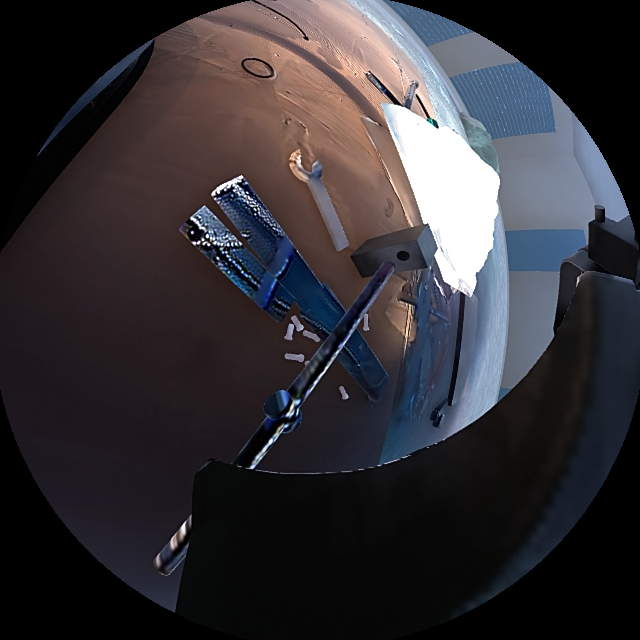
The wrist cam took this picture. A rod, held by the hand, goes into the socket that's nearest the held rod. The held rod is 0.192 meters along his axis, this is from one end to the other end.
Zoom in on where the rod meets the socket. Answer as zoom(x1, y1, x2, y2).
zoom(330, 210, 430, 310)
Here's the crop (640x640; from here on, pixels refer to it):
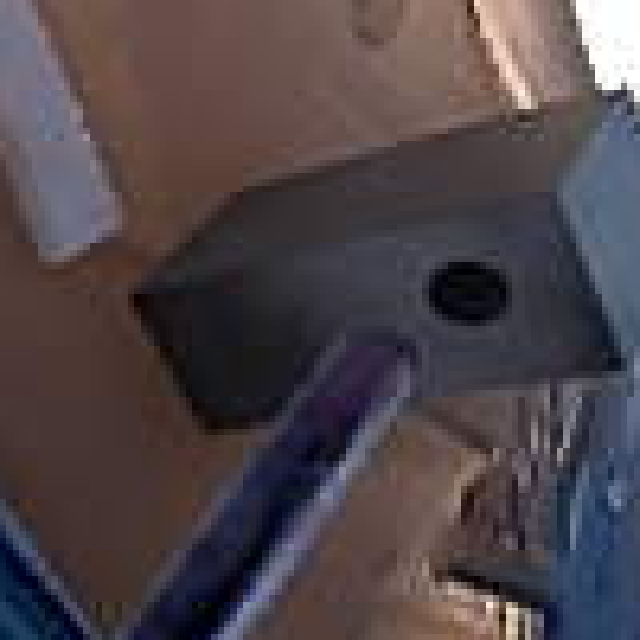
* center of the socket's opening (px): [468, 293]
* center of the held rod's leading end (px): [376, 356]
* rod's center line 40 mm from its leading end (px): [195, 628]
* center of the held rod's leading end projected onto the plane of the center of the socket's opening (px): [452, 255]
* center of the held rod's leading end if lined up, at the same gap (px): [394, 397]
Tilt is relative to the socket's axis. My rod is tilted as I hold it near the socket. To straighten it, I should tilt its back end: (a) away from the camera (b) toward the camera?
a
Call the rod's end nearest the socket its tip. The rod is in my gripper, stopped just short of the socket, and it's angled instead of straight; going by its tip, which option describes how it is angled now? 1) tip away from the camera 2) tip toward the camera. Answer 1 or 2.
1
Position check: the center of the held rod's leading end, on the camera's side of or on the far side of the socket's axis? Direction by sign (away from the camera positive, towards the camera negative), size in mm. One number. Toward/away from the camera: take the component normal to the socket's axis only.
-2.8
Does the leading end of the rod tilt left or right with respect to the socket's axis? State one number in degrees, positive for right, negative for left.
-2.5
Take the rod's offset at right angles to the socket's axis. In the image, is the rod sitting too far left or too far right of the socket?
Left
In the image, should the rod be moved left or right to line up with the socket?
Right
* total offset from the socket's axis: 4.7 mm
